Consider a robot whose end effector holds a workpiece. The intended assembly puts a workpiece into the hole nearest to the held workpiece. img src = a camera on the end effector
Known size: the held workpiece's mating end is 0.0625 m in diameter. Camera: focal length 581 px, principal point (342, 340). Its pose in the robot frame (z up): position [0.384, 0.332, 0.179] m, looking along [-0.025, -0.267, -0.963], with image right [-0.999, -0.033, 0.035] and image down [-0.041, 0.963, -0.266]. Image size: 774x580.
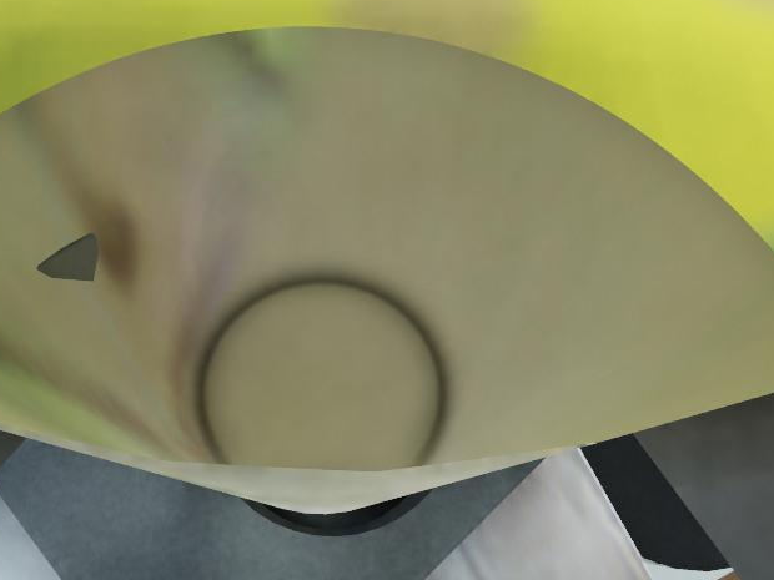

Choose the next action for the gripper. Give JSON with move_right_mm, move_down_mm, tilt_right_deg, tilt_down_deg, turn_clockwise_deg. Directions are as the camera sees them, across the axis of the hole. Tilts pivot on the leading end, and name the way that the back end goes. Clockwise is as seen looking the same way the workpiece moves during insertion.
{"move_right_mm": 2.8, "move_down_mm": 0.4, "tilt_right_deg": 0, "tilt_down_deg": 9, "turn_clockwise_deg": 0}
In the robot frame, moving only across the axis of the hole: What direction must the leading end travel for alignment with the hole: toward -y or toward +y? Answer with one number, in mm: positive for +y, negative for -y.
0
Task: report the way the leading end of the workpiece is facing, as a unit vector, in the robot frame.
[0.00, 0.16, -0.99]
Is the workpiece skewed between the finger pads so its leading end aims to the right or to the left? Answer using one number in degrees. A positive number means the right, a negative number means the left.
-2.7
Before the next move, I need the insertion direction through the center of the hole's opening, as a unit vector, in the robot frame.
[0.00, 0.00, -1.00]
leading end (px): (322, 384)
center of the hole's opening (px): (333, 399)
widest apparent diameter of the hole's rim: 260 px
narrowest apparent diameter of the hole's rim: 256 px
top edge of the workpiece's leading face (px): (322, 277)
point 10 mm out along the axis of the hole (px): (334, 392)
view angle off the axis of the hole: 9.7°
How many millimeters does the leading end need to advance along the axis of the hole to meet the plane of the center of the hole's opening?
Hard to tell when looking along the axis: roughly 6 to 21 mm. A side view would settle it.
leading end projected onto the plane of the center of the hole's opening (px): (321, 398)
